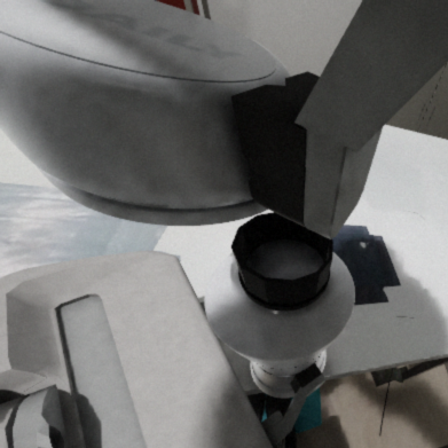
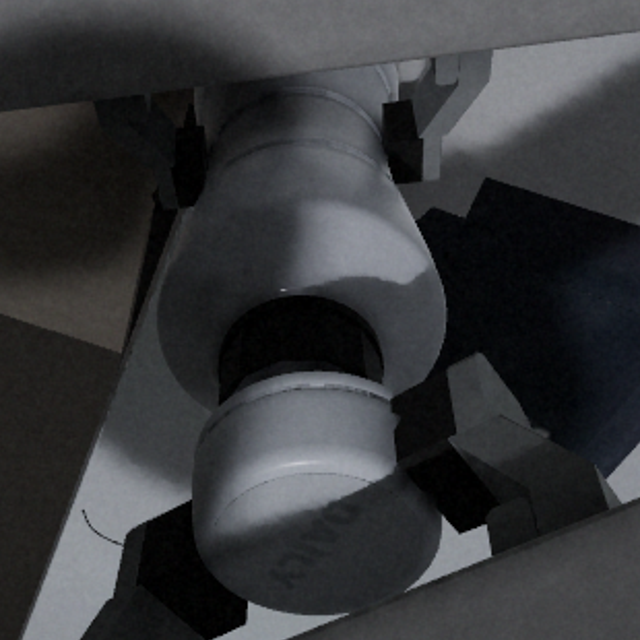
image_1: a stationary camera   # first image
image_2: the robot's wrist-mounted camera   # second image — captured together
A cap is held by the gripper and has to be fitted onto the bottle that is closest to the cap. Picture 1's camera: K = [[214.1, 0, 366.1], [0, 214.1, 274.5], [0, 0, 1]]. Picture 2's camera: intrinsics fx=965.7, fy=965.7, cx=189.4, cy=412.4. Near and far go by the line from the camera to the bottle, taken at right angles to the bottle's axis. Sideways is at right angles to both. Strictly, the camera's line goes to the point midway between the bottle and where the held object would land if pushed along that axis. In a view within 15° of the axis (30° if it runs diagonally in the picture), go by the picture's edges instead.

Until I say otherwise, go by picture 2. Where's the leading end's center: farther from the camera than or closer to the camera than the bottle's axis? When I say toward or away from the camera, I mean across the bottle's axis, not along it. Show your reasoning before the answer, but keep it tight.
Picture 2: leading end at (313, 461), bottle at (300, 420)
Picture 1: leading end at (196, 159), bottle at (286, 243)
Let g be the gap along the axis, d the offset away from picture 2's camera, and s the offset to the right in picture 2
s ≈ 2.2 mm
In picture 2 it looks 7.1 mm out along the axis: 0.66 g + 0.75 d - 0.01 s = 7.1
In picture 1 it looks -17.2 mm across the axis (right is positive): 0.91 d - 0.41 s = -17.2
Solving: g = 31.1 mm, d = -17.9 mm
Final answer: Closer
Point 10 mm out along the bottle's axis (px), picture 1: (285, 222)
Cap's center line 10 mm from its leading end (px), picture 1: (177, 103)
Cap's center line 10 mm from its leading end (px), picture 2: (315, 505)
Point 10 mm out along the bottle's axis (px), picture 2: (301, 453)
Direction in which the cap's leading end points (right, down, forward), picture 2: [0.07, -0.66, 0.75]
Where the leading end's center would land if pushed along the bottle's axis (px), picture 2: (310, 350)
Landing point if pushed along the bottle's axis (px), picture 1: (229, 254)
